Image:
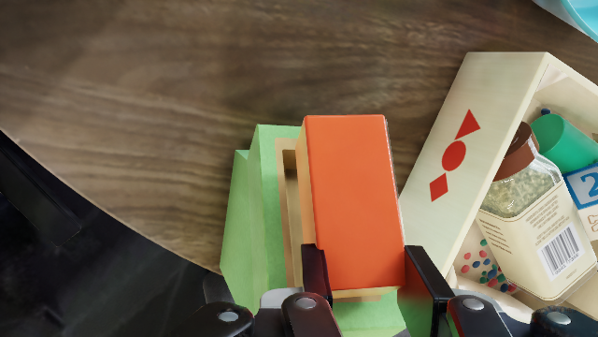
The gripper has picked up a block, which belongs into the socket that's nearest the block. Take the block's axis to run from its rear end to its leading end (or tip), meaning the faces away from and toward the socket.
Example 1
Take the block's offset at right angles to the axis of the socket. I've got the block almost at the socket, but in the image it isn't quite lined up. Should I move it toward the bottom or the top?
top
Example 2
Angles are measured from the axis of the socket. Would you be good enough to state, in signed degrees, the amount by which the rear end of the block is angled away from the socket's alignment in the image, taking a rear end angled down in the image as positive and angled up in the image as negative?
+11.1°
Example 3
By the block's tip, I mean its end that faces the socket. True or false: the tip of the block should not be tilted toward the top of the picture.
True
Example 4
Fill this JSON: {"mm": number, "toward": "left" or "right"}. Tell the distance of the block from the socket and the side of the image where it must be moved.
{"mm": 2.5, "toward": "left"}
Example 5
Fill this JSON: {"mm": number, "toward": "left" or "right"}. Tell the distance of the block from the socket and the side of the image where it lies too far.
{"mm": 2.5, "toward": "right"}
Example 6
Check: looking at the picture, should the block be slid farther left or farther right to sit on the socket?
Farther left
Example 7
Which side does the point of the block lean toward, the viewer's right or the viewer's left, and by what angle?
The viewer's right, 4.3°
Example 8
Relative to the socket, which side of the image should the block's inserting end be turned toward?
Left
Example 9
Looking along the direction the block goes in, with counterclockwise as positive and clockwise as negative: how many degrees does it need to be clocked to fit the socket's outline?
-1.5°
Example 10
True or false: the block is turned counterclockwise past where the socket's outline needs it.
True
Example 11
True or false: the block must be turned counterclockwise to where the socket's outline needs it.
False
